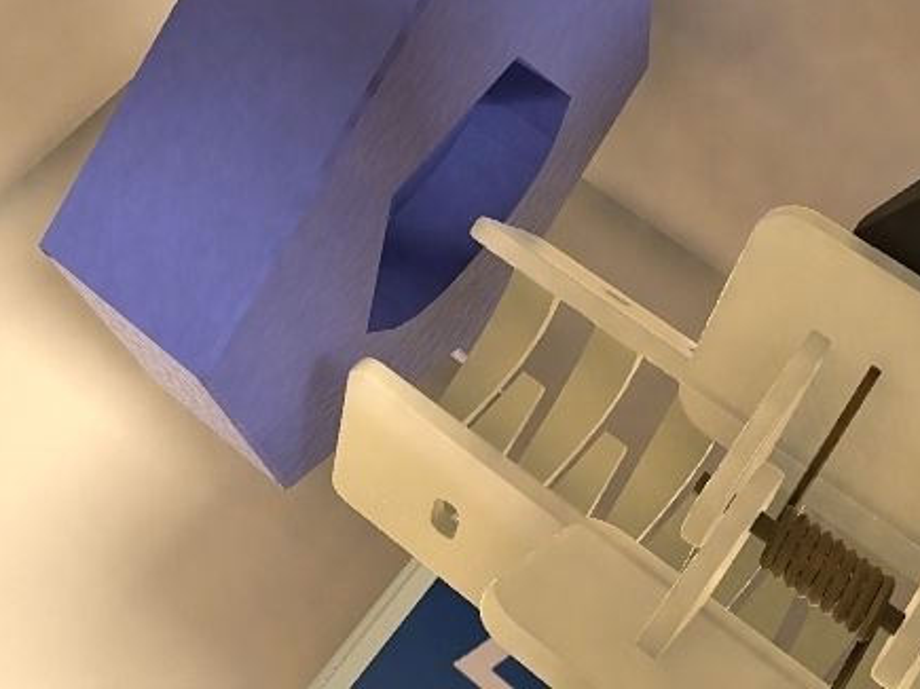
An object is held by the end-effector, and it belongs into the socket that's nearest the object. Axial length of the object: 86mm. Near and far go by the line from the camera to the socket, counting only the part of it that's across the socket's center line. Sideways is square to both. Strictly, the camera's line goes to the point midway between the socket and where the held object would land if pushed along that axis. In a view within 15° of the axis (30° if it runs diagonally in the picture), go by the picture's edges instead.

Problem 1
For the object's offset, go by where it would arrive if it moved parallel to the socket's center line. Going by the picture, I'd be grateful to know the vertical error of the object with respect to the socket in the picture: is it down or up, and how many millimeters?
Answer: Down, 14.6 mm
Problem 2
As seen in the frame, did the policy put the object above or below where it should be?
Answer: Below
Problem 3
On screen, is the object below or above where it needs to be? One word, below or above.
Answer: below
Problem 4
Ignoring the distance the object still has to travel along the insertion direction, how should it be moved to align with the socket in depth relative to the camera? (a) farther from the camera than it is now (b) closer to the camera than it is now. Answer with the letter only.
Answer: a
